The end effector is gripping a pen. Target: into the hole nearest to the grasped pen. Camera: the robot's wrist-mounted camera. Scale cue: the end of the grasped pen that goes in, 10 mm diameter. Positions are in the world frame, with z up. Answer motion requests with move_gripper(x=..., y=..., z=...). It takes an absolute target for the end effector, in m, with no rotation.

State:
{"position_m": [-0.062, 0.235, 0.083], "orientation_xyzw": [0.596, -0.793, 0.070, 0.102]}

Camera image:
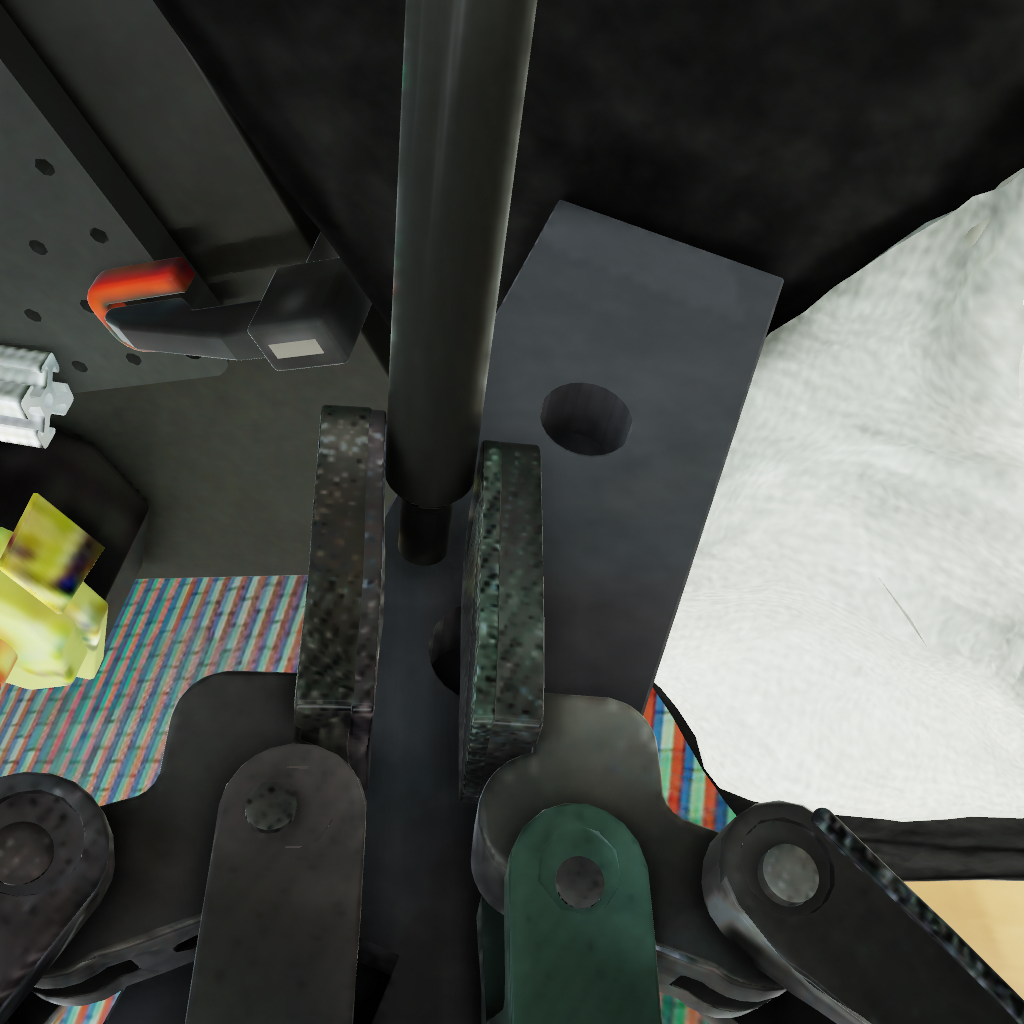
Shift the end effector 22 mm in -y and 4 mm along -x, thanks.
move_gripper(x=-0.066, y=0.213, z=0.083)
